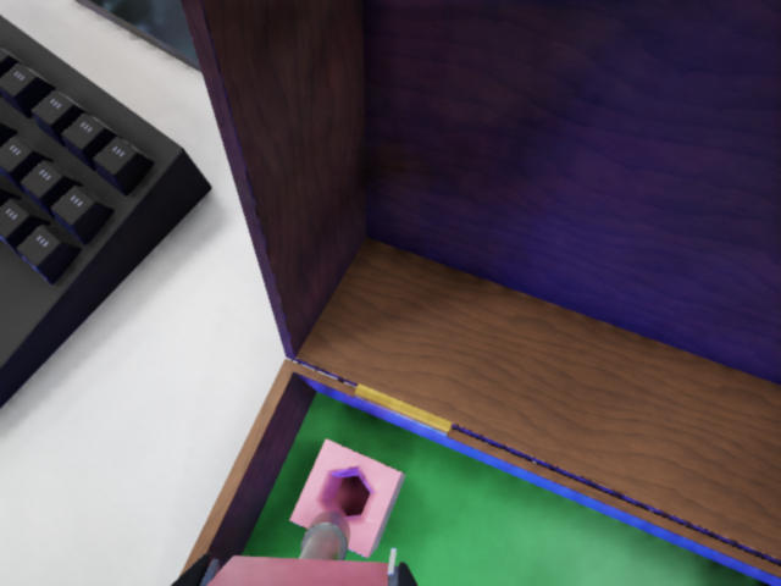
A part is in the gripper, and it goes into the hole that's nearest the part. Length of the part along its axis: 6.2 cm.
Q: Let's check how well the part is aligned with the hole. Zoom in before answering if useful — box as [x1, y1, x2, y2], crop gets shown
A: [260, 396, 450, 586]
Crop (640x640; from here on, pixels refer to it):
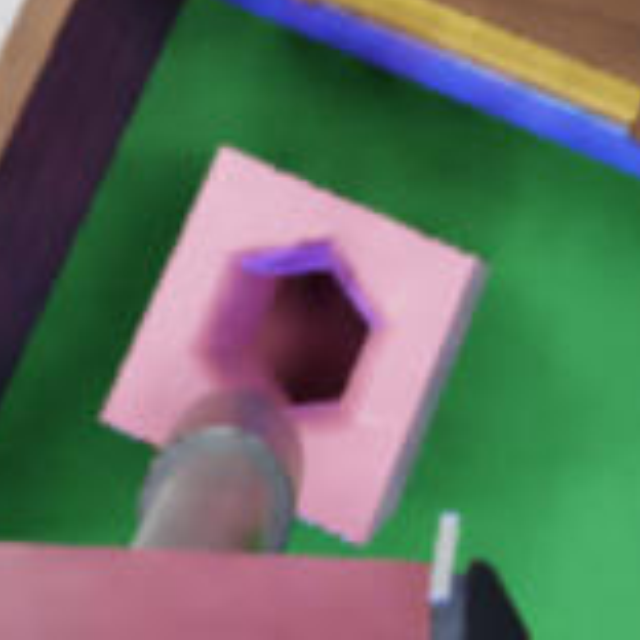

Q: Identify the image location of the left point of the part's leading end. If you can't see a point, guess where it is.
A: (161, 463)

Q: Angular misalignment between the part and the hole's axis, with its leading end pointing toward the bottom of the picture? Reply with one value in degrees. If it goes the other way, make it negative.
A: -9

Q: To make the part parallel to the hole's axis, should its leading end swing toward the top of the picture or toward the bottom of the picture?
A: Down

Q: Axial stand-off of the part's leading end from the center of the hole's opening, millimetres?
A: Unclear from nearly end-on: probably 4 to 23 mm. A side view would settle it.

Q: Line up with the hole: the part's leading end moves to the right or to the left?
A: Right

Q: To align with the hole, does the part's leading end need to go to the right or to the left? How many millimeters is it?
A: 2 mm right

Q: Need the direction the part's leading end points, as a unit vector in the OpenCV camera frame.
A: [-0.02, 0.18, 0.98]

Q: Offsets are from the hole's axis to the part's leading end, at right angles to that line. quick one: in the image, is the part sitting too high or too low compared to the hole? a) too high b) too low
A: b

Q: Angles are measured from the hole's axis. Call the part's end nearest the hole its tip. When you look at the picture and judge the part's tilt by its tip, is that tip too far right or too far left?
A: The tip is too far left.

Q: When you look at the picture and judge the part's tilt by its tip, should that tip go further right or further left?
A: The tip should go further right.

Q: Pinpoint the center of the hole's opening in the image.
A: (289, 339)

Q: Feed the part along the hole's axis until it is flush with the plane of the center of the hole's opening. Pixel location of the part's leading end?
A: (267, 447)
